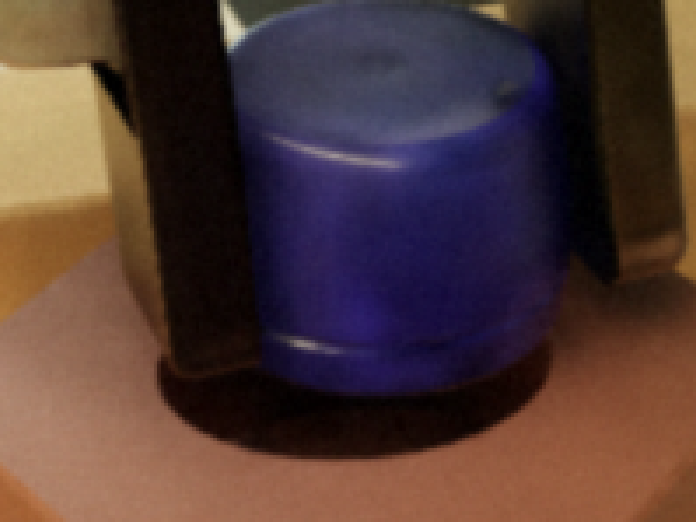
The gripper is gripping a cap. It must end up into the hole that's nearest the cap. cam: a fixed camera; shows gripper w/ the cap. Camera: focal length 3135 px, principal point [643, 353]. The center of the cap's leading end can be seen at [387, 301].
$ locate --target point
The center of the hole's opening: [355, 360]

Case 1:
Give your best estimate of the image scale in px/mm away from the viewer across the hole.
5.9

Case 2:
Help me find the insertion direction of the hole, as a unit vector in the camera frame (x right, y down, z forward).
[0.01, 0.88, 0.48]

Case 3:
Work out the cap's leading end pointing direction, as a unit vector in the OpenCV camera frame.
[-0.02, 0.84, 0.55]

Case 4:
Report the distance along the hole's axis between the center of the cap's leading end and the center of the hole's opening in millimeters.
2 mm

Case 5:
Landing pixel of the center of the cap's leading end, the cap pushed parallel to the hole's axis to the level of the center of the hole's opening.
[388, 319]

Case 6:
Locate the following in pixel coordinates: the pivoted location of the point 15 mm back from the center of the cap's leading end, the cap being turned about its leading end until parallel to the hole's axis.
[378, 134]

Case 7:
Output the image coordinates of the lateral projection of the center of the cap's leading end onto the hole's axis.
[354, 342]

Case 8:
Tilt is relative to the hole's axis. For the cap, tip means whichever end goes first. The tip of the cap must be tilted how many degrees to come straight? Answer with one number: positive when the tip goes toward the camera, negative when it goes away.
+5°

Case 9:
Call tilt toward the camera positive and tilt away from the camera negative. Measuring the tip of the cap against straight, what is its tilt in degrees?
-5°

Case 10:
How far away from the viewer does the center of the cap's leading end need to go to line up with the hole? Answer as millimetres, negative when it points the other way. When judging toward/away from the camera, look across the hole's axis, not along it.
-7

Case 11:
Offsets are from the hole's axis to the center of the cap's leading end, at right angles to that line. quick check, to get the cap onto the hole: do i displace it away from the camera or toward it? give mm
toward the camera, 7 mm

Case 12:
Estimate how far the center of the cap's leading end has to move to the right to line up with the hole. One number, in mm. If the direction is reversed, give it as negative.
-3

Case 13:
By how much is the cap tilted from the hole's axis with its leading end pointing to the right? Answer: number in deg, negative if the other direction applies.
-1
